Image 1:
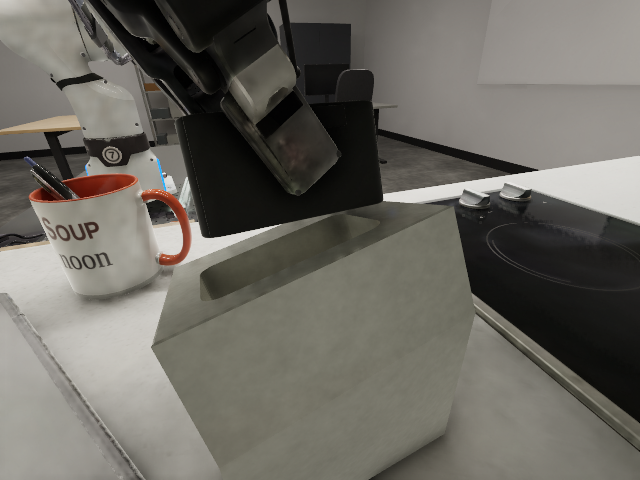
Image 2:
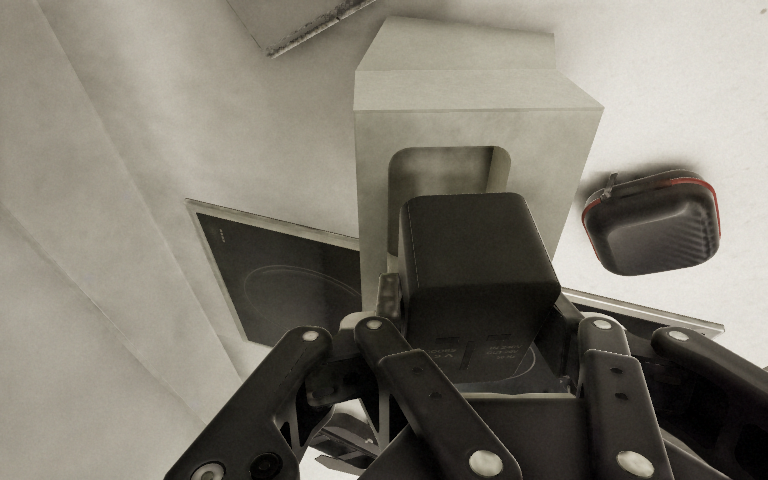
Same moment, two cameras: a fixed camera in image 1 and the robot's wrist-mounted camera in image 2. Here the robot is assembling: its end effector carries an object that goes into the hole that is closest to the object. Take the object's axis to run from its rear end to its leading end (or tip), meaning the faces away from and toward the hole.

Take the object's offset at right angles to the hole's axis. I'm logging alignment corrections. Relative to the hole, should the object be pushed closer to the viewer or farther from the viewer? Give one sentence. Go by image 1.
It should be pushed closer to the viewer.
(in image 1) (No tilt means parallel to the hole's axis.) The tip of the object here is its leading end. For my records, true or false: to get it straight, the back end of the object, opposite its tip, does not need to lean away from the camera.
True
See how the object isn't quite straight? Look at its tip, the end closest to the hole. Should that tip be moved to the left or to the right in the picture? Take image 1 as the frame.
Right
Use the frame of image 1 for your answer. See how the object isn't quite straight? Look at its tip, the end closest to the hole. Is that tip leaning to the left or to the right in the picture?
Left
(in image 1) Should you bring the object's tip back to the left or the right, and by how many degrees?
The right, 10°
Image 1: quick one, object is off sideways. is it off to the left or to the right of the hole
to the right
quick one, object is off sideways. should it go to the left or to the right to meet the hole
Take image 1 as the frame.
to the left
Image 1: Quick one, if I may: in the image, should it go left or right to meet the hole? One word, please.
left
